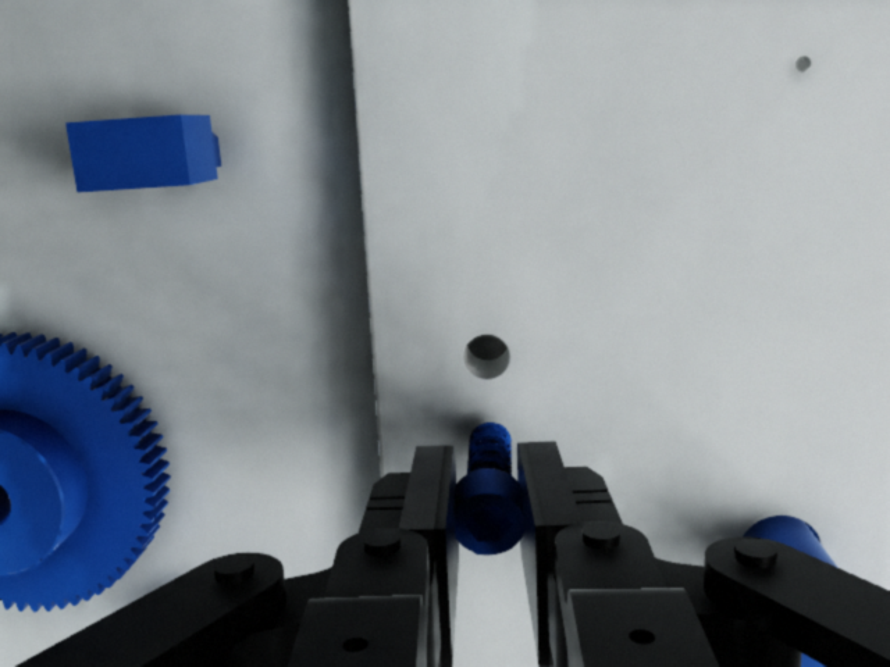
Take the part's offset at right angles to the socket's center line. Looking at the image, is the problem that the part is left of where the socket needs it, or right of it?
It's right of it.
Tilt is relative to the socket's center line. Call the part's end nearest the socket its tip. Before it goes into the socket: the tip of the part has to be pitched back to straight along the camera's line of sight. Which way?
Away from the lens
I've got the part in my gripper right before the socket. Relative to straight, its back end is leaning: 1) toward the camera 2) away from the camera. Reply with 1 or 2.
2
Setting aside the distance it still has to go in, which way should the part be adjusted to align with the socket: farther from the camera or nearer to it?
Nearer
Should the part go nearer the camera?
Yes
